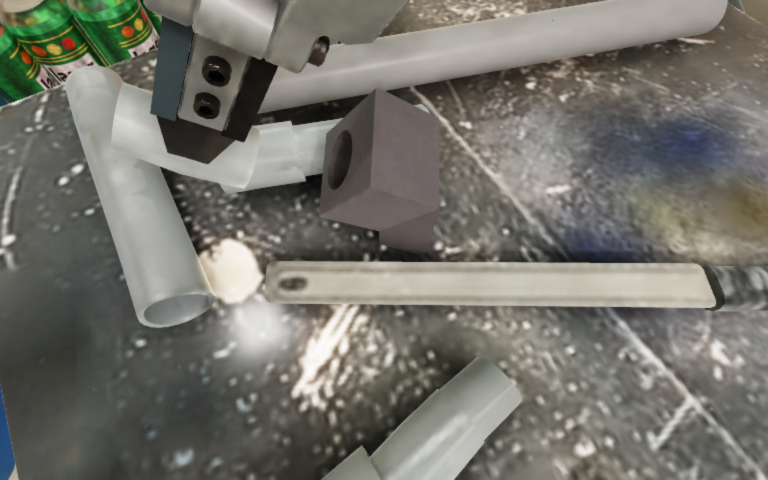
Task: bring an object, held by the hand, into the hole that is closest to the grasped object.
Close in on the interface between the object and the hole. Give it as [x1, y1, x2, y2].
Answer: [20, 0, 400, 380]
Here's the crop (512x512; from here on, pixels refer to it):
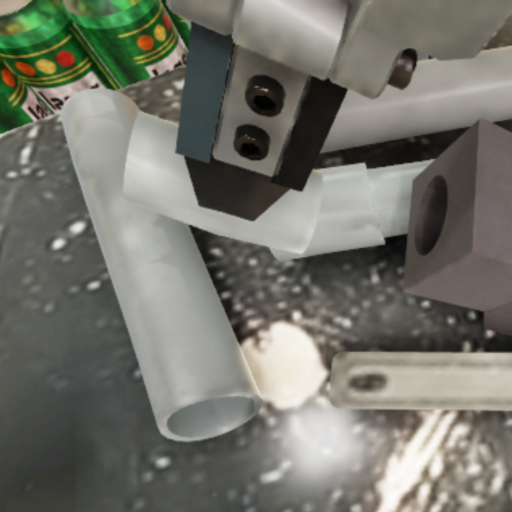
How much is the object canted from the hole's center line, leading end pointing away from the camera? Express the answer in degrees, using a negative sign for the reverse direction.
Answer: 1
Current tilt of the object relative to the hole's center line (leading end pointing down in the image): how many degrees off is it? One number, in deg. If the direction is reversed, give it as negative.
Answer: 1
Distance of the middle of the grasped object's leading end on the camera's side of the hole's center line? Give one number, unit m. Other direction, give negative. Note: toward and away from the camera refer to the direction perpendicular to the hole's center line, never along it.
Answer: -0.0003
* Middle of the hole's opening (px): [430, 215]
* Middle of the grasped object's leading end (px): [310, 212]
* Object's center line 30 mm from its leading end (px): [170, 168]
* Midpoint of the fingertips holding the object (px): [229, 200]
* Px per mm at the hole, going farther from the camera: 1.5
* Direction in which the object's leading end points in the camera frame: [0.80, 0.20, 0.57]
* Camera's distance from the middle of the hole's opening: 14.6 cm
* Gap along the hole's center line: 0.0310 m
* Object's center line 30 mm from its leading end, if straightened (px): [170, 170]
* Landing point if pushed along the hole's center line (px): [420, 246]
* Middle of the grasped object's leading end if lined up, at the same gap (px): [319, 177]
